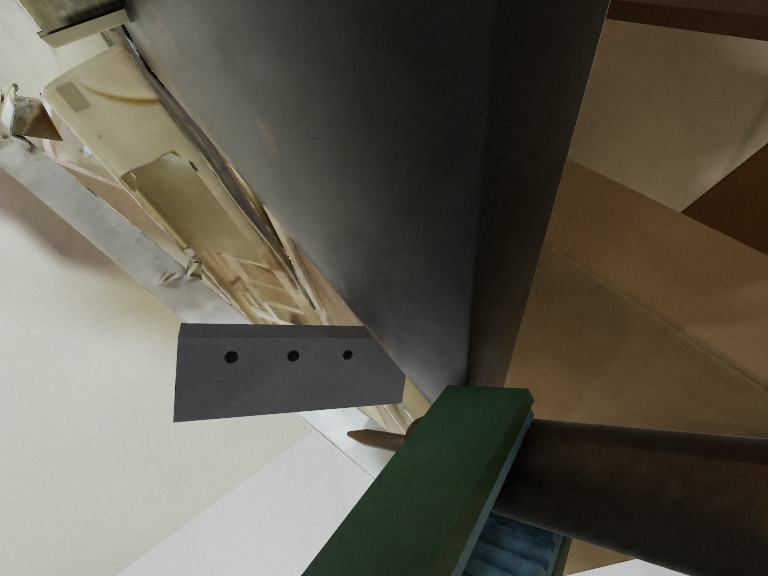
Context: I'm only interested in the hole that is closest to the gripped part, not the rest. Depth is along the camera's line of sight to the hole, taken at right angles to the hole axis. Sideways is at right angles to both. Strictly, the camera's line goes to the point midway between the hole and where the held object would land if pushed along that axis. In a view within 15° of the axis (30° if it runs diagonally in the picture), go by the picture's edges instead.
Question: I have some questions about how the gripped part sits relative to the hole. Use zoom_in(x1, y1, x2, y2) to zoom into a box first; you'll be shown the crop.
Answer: zoom_in(190, 300, 430, 540)
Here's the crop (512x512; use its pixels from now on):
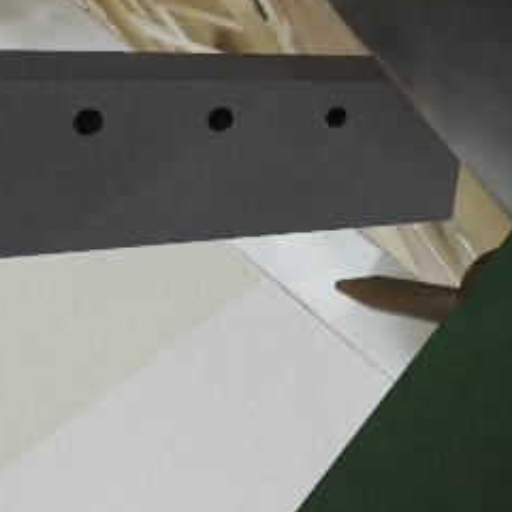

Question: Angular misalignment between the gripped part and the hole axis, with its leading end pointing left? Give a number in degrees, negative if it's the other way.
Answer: 24

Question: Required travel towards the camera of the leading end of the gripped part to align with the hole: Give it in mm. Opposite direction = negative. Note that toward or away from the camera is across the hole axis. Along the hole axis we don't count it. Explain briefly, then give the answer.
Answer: Leading end at [339, 285], hole at [220, 119]
Gap along the axis ≈ 93.5 mm
Pushed straight in, it lands at [227, 106]
Its miss has a component of 7.8 px closer to the camera
Scale that way ≈ 3.26 px/mm
Offset = 7.8 / 3.26 = 2.4 mm
Answer: -2.4

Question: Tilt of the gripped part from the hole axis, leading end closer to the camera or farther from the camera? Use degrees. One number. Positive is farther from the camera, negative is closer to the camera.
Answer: 12

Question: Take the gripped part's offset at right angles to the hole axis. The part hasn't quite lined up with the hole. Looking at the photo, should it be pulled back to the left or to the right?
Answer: It should be pulled back to the left.

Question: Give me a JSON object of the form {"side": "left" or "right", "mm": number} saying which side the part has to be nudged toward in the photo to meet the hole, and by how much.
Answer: {"side": "left", "mm": 3.5}
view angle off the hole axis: 24°
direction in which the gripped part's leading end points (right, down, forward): [-0.64, 0.18, 0.75]
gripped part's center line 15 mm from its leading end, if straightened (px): [370, 336]
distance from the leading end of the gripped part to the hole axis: 4.2 mm
